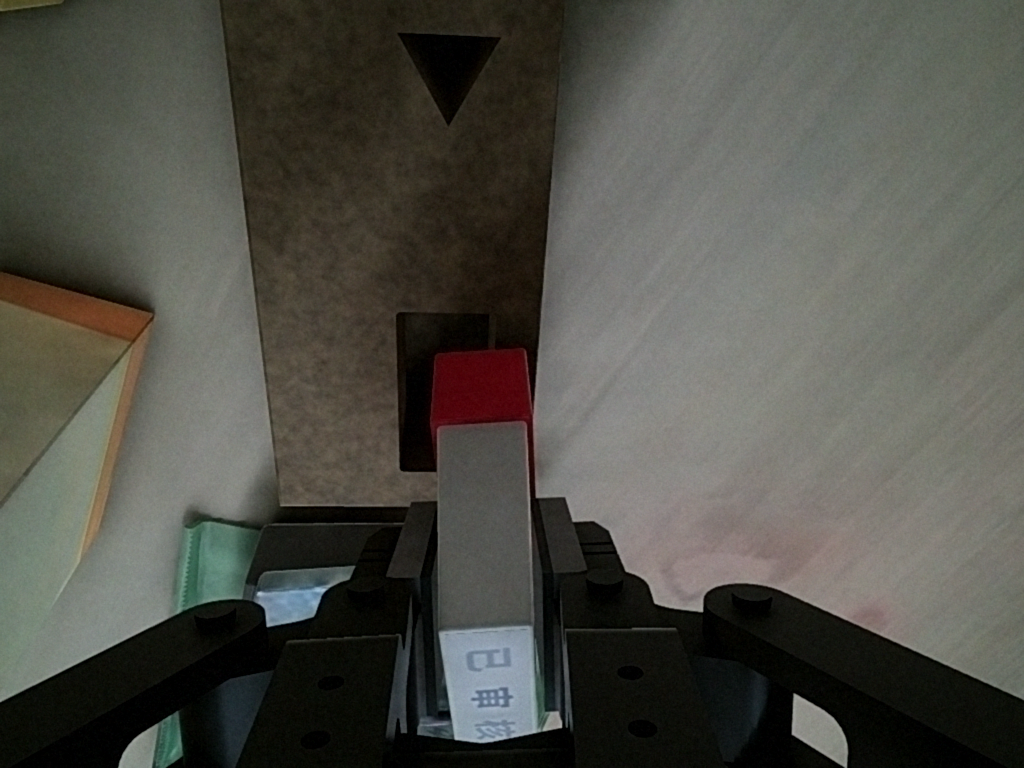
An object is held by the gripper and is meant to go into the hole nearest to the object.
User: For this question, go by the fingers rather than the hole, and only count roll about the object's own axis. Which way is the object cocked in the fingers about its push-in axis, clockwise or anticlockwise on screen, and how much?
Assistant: anticlockwise, 1.8°
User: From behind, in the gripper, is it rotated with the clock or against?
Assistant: against
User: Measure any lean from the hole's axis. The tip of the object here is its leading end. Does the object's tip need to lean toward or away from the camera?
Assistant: It needs to lean away from the camera.
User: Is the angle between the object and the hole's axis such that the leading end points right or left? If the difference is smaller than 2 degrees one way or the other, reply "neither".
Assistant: neither
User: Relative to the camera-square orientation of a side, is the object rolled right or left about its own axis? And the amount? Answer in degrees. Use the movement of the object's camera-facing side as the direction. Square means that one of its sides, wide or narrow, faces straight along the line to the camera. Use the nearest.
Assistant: 2.5 degrees left
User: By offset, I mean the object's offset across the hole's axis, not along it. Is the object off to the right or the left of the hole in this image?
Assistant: The right
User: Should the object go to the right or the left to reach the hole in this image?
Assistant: The left
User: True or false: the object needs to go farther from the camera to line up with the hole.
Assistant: False
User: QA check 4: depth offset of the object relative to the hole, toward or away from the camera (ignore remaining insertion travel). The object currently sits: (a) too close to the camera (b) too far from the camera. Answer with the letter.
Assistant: b
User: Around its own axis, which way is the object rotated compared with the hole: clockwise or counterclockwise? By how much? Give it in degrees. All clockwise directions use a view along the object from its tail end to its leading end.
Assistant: 5.7 degrees counterclockwise
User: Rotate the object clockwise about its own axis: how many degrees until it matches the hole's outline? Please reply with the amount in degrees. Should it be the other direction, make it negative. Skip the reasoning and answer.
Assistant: +5.7
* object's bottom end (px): (486, 424)
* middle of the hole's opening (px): (445, 397)
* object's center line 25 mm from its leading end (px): (488, 507)
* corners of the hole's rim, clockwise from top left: (395, 311), (496, 313), (489, 472), (399, 471)
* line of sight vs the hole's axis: 31.6 degrees
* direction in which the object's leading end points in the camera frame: [-0.04, -0.58, 0.81]
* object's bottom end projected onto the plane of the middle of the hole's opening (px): (485, 411)
